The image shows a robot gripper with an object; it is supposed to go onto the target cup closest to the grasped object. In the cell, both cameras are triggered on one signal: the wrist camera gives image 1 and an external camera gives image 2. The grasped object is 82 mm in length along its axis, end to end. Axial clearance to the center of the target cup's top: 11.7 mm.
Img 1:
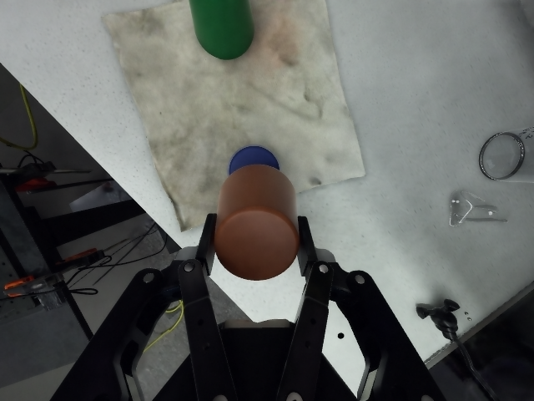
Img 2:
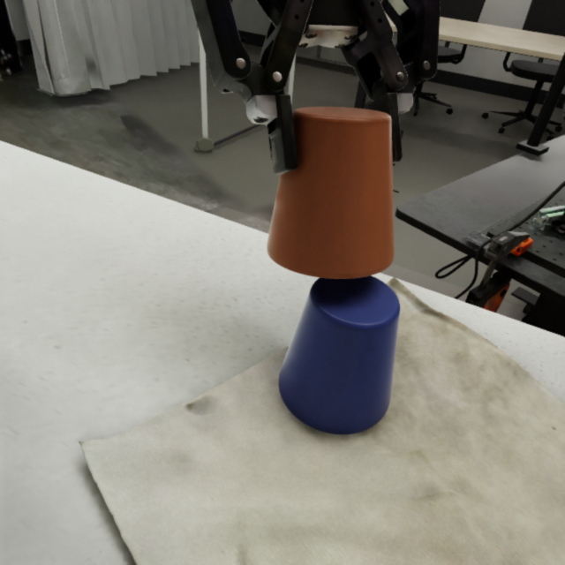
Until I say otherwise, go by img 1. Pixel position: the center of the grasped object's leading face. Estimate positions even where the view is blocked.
(257, 202)
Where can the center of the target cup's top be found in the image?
(254, 171)
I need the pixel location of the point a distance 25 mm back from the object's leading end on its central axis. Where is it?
(257, 212)
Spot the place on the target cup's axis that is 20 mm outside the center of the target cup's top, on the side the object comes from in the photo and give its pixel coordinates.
(254, 171)
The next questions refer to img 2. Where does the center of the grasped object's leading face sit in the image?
(329, 251)
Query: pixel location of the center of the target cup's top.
(355, 295)
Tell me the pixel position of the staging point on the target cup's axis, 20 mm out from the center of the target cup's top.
(362, 268)
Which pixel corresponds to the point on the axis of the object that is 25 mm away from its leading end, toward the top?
(332, 213)
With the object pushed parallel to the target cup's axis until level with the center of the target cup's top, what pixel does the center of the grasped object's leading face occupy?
(326, 267)
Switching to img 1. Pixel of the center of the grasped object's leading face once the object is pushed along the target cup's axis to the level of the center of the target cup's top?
(257, 201)
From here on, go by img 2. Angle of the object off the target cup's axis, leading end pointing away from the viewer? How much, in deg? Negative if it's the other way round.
-10
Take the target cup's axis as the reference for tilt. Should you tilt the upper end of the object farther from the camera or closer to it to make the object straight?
closer
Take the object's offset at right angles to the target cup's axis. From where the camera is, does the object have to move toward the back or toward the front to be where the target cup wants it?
front
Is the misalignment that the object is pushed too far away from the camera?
Yes
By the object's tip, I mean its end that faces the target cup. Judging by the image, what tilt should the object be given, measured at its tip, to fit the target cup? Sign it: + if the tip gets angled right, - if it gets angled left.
-5°
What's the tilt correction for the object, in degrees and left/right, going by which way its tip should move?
5° left
